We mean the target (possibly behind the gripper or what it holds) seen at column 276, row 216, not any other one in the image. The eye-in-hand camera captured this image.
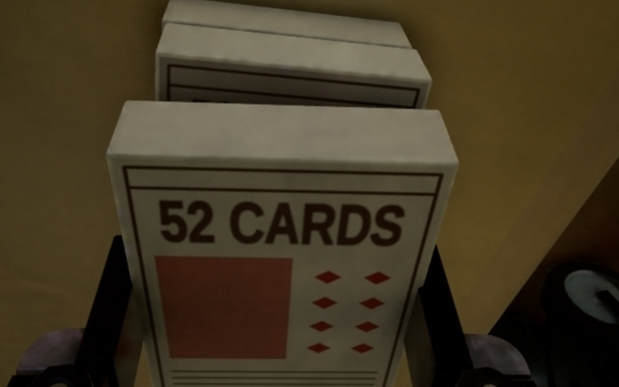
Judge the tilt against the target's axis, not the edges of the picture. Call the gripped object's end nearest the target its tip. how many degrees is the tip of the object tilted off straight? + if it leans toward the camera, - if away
+5°

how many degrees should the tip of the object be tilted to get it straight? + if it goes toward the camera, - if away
-5°

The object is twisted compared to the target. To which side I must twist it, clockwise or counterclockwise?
Clockwise

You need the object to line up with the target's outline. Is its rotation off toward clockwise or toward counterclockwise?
It's off toward counterclockwise.

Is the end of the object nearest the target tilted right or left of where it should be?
right

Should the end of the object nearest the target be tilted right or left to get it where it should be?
left

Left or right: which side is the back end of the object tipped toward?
Left
